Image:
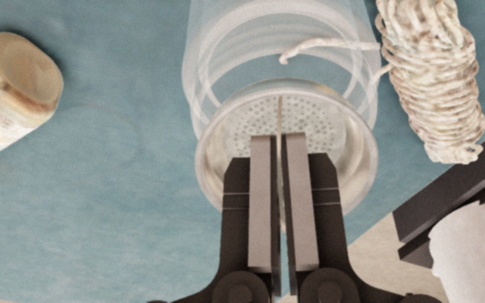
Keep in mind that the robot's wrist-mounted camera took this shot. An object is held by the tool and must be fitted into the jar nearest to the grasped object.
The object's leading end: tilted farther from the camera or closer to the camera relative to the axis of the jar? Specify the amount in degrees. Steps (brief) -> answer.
Leading end at [283, 138]
10 mm back along its center line: [284, 158]
If it were straight, that would be at [285, 163]
The difference has a component of 4.6 px closer to the camera
At about 2.23 px/mm, that's 4.6 / 2.23 = 2.1 mm
Its rear end leans asin(2.1 / 10) = 12° that way, so its leading end points farther from the camera
So: farther, 12°

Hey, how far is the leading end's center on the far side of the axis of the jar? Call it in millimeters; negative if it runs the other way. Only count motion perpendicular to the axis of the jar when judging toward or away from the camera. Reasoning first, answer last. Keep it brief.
Leading end at [283, 138], jar at [283, 122]
Gap along the axis ≈ 6.3 mm
Pushed straight in, it lands at [282, 124]
Its miss has a component of 1.3 px farther from the camera
Scale that way ≈ 2.24 px/mm
Offset = 1.3 / 2.24 = 0.6 mm
So: +0.6
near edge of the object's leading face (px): [279, 76]
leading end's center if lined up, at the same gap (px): [285, 137]
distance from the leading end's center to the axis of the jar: 0.7 mm
